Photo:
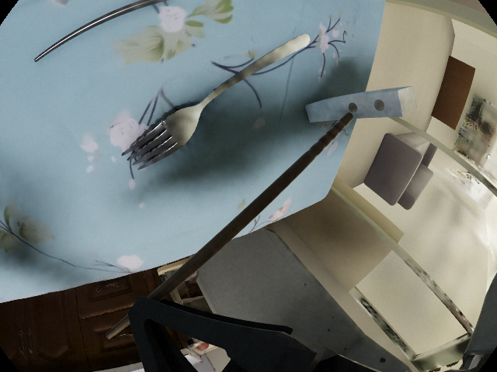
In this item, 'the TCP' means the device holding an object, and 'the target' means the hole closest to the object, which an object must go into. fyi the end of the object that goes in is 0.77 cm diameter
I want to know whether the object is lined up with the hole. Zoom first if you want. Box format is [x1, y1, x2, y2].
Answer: [310, 70, 410, 170]
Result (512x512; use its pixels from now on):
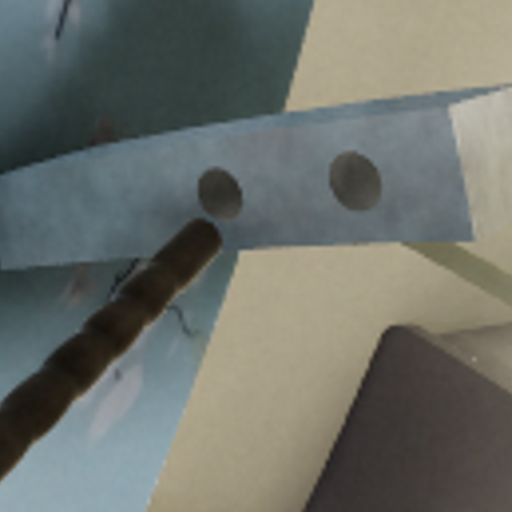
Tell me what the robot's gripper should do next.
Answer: Tilt the object's back end 12.6 degrees toward the top of the picture and 4.8 degrees away from the viewer, pivoting on its leading end. Shift the object 6 mm toward the top of the picture and 4 mm toward the viewer. Then push it straight in.
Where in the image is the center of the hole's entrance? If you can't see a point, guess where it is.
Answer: (219, 195)
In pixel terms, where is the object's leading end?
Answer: (204, 236)
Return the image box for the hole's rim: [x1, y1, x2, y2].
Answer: [197, 167, 242, 222]
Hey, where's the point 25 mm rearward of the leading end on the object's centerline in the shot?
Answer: (140, 300)
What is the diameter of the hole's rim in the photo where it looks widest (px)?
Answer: 57
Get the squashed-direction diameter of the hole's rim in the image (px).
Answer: 42
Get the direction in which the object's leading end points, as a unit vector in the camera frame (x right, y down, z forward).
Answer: [0.71, -0.62, 0.34]
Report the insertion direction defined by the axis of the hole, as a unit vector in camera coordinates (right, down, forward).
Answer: [0.85, -0.43, 0.30]
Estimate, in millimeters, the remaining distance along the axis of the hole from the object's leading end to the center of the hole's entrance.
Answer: 4 mm
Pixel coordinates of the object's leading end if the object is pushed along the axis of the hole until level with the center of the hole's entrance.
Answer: (215, 231)
